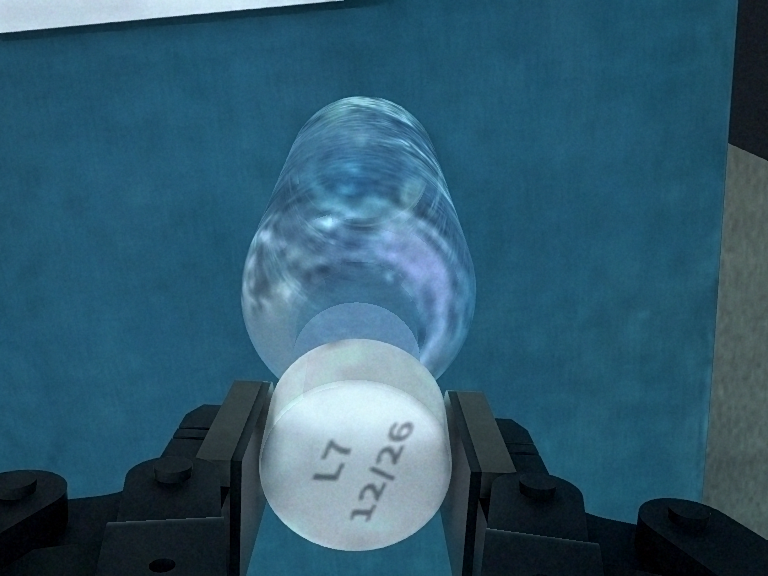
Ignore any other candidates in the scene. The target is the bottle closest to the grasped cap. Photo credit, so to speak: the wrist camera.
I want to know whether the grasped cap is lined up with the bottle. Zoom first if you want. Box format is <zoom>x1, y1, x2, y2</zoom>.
<zoom>230, 190, 580, 540</zoom>
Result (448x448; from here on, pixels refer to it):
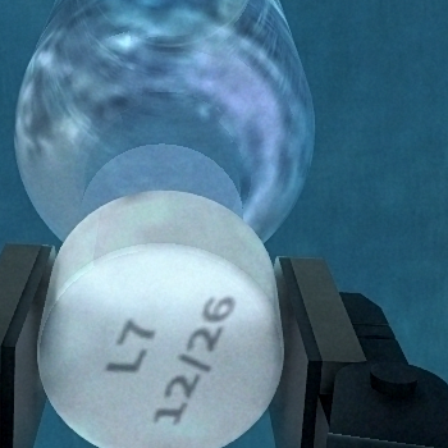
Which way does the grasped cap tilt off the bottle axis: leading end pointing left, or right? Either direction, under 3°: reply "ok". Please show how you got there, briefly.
Leading end at [163, 294]
10 mm back along its center line: [162, 329]
If it were straight, that would be at [162, 331]
The difference has a component of 0.5 px left
At about 7.52 px/mm, that's 0.5 / 7.52 = 0.1 mm
Its back end leans asin(0.1 / 10) = 1° that way, so its leading end points right
Answer: ok
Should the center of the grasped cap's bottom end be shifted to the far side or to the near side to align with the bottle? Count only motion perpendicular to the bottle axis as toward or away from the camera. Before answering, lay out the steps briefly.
Leading end at [163, 294], bottle at [162, 220]
Gap along the axis ≈ 20.5 mm
Pushed straight on, it lands at [163, 231]
Its miss has a component of 10.9 px to the far side
Scale that way ≈ 5.69 px/mm
Offset = 10.9 / 5.69 = 1.9 mm
Answer: Near side
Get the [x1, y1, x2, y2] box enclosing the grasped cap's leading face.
[49, 189, 276, 392]
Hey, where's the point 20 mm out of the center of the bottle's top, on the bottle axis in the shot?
[161, 280]
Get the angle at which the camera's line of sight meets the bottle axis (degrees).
25
